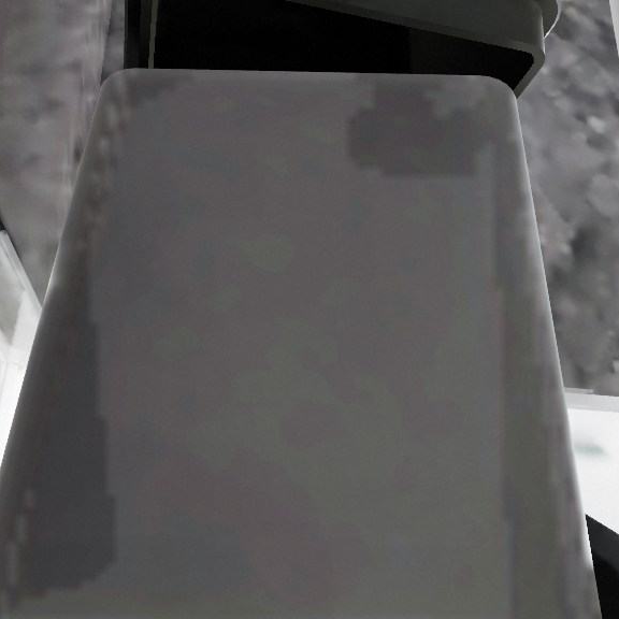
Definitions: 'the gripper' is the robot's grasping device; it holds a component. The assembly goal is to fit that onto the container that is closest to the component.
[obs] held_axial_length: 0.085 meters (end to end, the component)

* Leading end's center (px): (305, 205)
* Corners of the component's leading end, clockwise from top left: (90, 64), (527, 73), (449, 300), (161, 291)
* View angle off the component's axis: 51°
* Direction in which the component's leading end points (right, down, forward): [0.05, -0.86, 0.51]
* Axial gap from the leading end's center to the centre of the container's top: 5.3 mm
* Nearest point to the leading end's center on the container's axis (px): (308, 159)
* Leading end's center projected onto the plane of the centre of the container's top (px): (306, 182)

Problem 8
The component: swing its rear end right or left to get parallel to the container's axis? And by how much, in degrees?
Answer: 0°

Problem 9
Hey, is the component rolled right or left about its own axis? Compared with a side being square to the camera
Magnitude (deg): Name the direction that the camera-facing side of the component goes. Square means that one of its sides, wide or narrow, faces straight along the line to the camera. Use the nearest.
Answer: 1° left

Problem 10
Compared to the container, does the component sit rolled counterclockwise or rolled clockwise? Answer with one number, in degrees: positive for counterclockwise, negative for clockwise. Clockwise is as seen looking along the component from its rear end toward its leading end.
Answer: +14

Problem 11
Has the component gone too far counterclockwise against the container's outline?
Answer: Yes

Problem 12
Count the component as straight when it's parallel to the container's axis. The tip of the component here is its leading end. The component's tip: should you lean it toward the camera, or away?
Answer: toward

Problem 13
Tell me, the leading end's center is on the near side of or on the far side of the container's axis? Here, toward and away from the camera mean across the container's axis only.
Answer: Far side

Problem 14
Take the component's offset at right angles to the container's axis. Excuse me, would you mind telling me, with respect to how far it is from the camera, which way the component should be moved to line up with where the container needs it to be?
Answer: Nearer the camera
